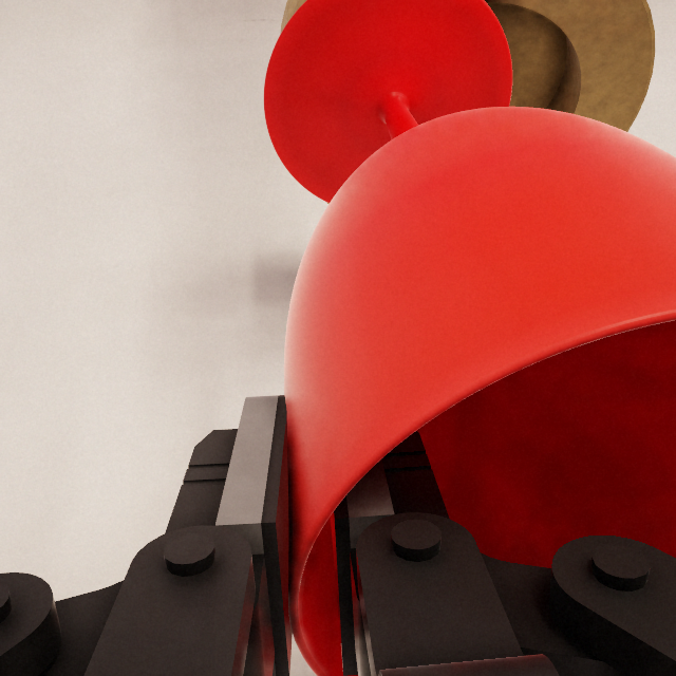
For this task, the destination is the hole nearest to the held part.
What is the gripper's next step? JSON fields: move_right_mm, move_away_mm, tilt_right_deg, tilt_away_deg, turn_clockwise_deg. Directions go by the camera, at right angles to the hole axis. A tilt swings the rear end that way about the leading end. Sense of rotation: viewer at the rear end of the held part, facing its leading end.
{"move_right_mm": 22.7, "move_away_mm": 25.9, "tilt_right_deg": -7, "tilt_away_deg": 15, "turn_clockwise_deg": 0}
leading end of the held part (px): (388, 99)
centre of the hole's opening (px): (465, 110)
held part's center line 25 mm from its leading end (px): (404, 131)
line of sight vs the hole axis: 40°
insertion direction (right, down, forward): [-0.08, -0.81, 0.58]
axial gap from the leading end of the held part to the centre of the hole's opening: 16 mm
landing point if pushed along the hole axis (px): (382, 67)
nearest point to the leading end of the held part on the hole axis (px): (474, 142)
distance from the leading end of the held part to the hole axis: 34 mm
